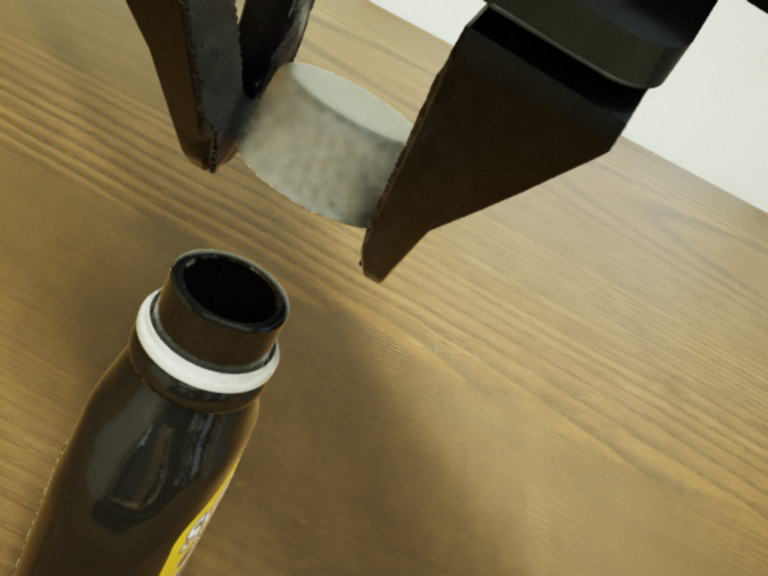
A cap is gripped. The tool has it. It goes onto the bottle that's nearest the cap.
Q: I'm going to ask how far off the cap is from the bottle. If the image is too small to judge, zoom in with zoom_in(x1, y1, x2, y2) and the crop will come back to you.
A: zoom_in(20, 20, 430, 430)
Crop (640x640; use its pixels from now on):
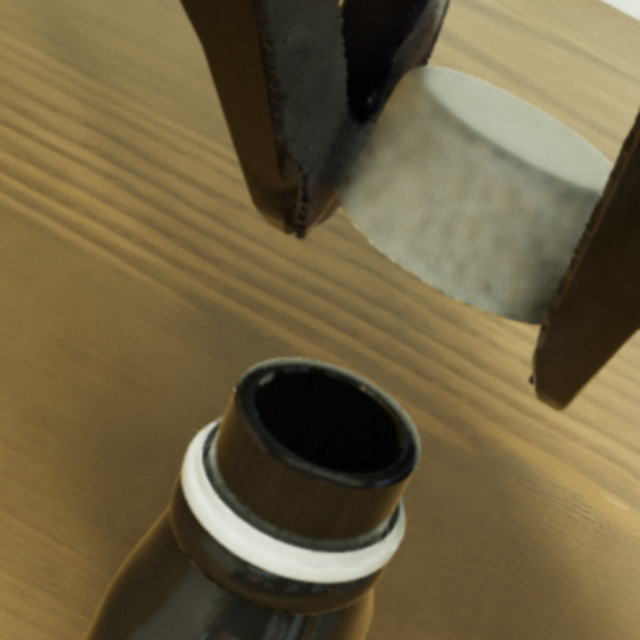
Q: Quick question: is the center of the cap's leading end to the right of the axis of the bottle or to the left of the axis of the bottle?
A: Right
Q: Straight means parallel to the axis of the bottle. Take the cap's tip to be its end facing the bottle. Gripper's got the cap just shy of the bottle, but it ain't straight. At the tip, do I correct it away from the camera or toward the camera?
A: Away
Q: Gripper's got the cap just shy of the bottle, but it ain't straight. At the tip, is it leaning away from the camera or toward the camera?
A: Toward
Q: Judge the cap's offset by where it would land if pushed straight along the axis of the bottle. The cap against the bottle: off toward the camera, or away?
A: toward the camera
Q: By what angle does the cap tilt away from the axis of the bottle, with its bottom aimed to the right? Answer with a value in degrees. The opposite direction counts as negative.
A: -4
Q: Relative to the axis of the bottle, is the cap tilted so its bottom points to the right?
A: No
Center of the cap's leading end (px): x=456, y=251
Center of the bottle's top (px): x=330, y=418
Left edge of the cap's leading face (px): x=339, y=187
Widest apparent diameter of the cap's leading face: 263 px
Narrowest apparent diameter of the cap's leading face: 81 px
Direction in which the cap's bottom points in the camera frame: [-0.49, 0.79, 0.36]
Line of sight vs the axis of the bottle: 54 degrees
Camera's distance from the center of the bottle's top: 19.8 cm
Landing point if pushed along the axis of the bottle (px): x=364, y=442
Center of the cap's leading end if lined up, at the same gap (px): x=418, y=225
